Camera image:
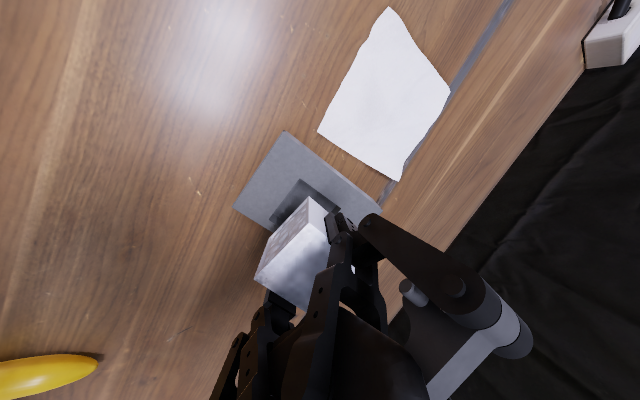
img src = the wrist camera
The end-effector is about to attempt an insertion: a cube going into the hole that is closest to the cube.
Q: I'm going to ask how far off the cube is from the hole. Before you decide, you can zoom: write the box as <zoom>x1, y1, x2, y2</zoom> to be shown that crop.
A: <zoom>240, 120, 410, 290</zoom>
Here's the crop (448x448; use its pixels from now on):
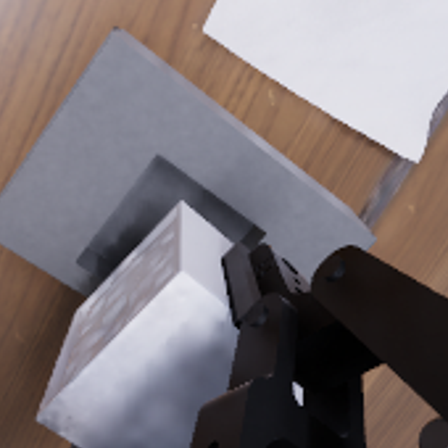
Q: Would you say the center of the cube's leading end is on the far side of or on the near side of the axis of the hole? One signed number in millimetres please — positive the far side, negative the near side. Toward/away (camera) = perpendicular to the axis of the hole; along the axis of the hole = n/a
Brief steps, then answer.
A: Leading end at (184, 303), hole at (170, 247)
Gap along the axis ≈ 30.9 mm
Pushed straight in, it lands at (184, 262)
Its miss has a component of 14.3 px to the far side
Scale that way ≈ 2.29 px/mm
Offset = 14.3 / 2.29 = 6.2 mm
So: 6.2
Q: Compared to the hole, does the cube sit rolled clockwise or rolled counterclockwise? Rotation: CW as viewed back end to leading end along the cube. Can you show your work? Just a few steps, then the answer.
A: Across its leading end, its midline runs from (126, 257) to (238, 345)
Matched to the hole, that would run from (122, 262) to (242, 341)
So it's rolled about 5° clockwise
So: Clockwise
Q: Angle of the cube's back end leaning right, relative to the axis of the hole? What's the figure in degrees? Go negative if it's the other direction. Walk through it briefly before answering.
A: Leading end at (184, 303)
50 mm back along its center line: (186, 405)
If it were straight, that would be at (184, 408)
The difference has a component of 1.9 px right
At about 4.05 px/mm, that's 1.9 / 4.05 = 0.5 mm
Its back end leans asin(0.5 / 50) = 1° that way, so its leading end points left
So: 1
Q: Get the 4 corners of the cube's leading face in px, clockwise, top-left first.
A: (181, 199), (293, 294), (187, 393), (74, 311)
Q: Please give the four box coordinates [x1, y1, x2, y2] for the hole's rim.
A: [74, 153, 267, 330]
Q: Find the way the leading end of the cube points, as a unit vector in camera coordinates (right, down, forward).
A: [-0.06, -0.33, 0.94]
